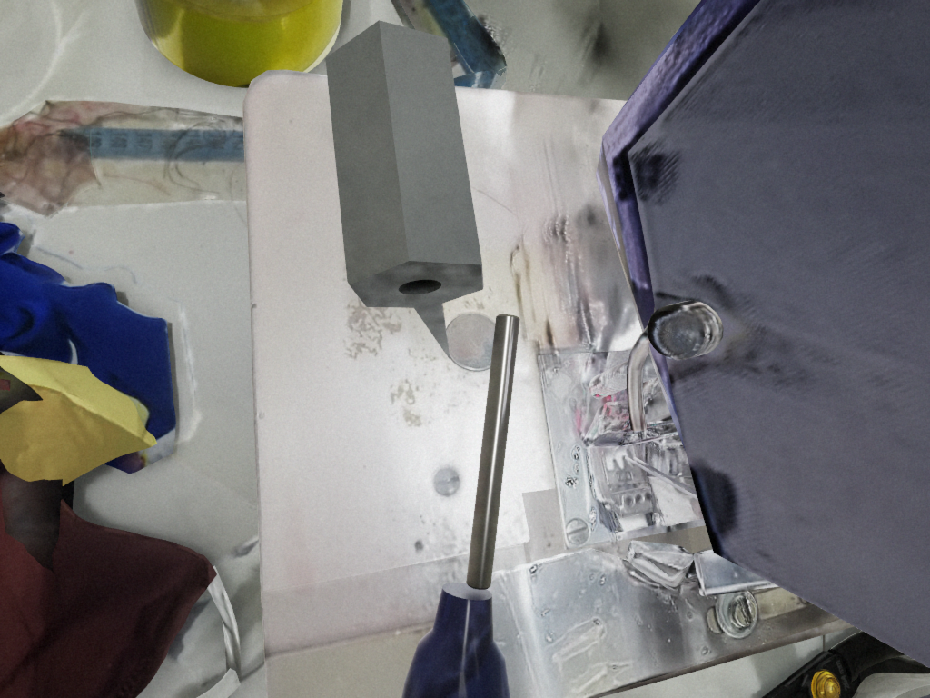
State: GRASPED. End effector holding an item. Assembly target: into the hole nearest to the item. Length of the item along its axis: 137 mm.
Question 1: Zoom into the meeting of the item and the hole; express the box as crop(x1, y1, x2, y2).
crop(370, 220, 720, 570)
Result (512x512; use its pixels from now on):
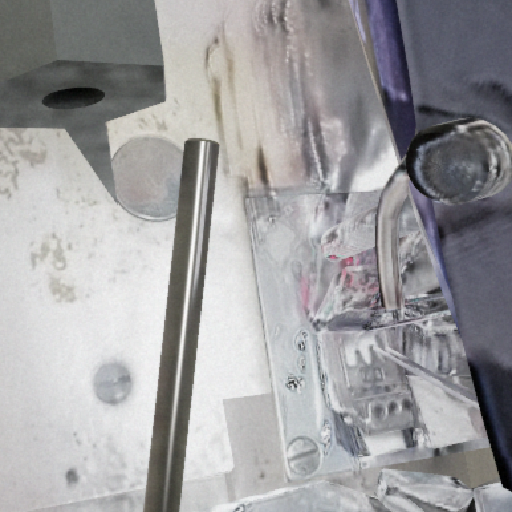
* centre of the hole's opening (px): [73, 98]
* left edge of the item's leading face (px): [184, 138]
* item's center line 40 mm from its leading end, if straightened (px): [252, 447]
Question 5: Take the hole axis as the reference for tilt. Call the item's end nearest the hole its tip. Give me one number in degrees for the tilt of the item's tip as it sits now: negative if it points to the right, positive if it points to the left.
-14.2°
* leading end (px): [202, 140]
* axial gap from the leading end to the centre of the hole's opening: 0.28 cm
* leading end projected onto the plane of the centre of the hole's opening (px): [199, 120]
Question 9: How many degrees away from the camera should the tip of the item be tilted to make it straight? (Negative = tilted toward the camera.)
7.8°
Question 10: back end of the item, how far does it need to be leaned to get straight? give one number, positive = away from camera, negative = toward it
-7.8°
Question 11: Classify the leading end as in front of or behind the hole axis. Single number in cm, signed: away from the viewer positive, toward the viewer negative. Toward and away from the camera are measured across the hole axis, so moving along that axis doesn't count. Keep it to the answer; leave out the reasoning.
1.62
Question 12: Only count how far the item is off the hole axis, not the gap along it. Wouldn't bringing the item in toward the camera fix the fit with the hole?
Yes
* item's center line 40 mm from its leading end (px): [172, 442]
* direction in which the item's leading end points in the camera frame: [0.10, -0.99, 0.08]
